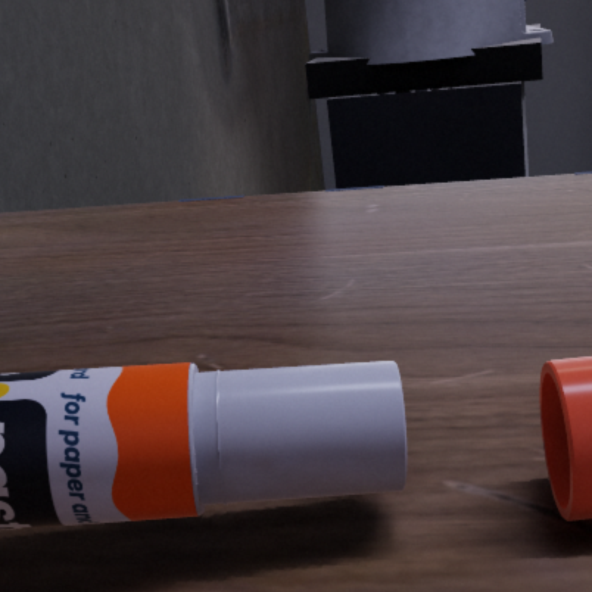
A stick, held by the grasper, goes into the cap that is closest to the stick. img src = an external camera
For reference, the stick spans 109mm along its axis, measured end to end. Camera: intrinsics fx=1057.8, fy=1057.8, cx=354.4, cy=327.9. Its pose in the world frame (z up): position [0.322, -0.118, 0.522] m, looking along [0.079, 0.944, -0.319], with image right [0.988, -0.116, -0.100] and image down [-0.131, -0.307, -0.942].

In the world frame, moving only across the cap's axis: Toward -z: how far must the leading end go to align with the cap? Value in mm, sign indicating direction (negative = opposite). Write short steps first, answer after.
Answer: Move toward the bottom of the picture ≈ 4.9 mm, along [-0.04, -0.42, -0.91]
Move further from the camera ≈ -1.6 mm, along [0.08, 0.90, -0.42]
z: 4.9 × -0.91 + -1.6 × -0.42 = -3.8 mm
So: +3.8
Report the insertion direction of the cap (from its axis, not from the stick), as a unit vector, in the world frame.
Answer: [1.00, -0.09, 0.00]
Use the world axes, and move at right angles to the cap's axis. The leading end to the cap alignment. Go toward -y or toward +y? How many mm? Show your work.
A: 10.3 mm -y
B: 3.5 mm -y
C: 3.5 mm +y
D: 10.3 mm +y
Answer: Move toward the bottom of the picture ≈ 4.9 mm, along [-0.04, -0.42, -0.91]
Move further from the camera ≈ -1.6 mm, along [0.08, 0.90, -0.42]
y: 4.9 × -0.42 + -1.6 × 0.9 = -3.5 mm
So: B
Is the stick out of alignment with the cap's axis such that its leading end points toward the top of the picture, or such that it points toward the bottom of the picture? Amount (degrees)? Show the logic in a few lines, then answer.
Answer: Leading end at (398, 425)
50 mm back along its center line: (78, 446)
If it were straight, that would be at (85, 458)
The difference has a component of 12.5 px toward the top of the picture
At about 6.4 px/mm, that's 12.5 / 6.4 = 2.0 mm
Its rear end leans asin(2.0 / 50) = 2° that way, so its leading end points toward the bottom of the picture
So: Down, 2°
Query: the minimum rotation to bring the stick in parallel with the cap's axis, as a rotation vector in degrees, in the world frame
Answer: [0, -4, -3]
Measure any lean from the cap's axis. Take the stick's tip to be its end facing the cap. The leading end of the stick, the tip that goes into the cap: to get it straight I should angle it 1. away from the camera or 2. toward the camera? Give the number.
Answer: 2
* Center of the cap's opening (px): (555, 440)
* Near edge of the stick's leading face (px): (406, 423)
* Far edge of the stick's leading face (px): (392, 426)
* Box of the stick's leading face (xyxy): [391, 360, 407, 490]
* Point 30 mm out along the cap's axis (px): (364, 460)
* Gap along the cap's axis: 24.0 mm
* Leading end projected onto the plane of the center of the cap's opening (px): (549, 409)
